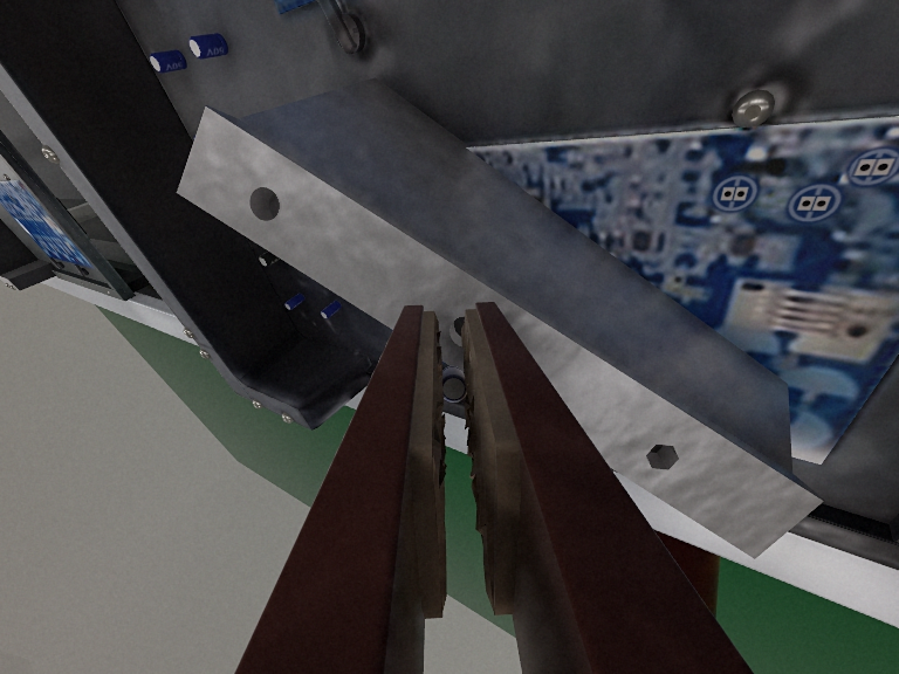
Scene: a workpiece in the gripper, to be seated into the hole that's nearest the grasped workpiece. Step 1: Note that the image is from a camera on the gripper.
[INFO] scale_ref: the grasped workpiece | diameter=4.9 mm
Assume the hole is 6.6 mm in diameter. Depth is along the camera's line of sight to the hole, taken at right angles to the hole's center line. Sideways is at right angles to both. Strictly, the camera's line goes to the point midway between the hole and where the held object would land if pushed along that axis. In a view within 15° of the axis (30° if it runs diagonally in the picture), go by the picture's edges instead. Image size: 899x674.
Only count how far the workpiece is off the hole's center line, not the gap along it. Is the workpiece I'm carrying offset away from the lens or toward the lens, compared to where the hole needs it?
It's offset away from the lens.

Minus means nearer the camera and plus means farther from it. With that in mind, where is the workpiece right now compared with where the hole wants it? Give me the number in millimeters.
+8 mm

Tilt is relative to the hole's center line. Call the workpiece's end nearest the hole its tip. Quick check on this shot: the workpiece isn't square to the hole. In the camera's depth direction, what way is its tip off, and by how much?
Away from the camera, 14°

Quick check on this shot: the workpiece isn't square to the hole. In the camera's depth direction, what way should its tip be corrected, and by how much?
Toward the camera, 14°

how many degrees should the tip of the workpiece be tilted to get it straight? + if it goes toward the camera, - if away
+14°

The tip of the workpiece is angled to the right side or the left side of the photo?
It is angled to the left side.

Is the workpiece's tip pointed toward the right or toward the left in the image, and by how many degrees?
Toward the left, 5°

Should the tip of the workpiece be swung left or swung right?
It should be swung right.
